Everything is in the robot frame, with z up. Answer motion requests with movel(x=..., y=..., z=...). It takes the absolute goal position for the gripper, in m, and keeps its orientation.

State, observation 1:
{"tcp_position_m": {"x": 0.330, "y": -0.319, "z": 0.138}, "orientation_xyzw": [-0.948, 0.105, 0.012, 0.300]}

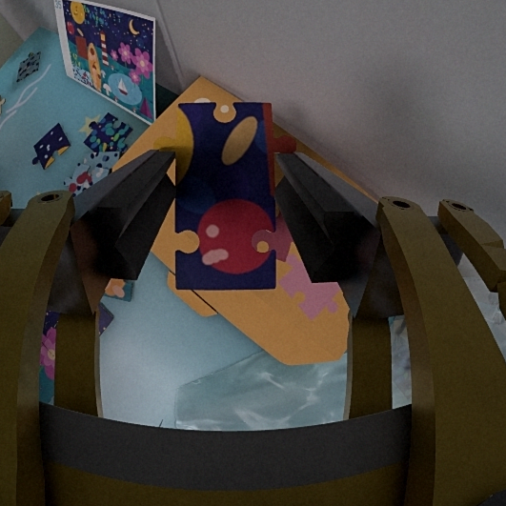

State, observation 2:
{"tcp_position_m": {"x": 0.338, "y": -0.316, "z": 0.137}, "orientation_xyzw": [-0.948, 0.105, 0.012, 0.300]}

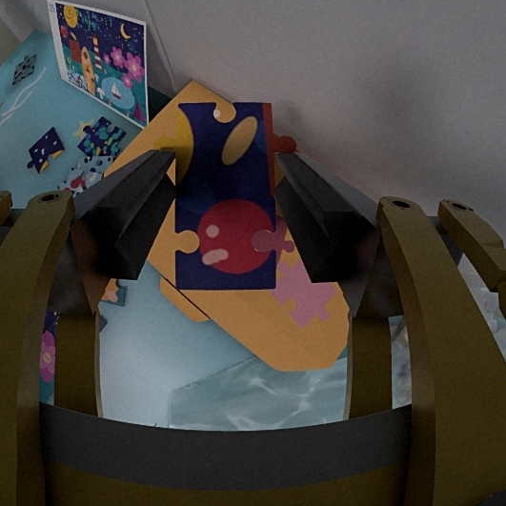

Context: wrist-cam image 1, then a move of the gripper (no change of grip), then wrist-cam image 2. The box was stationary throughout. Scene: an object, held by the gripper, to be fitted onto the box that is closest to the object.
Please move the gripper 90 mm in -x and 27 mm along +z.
movel(x=0.248, y=-0.316, z=0.164)
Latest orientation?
[-0.948, 0.105, 0.012, 0.300]
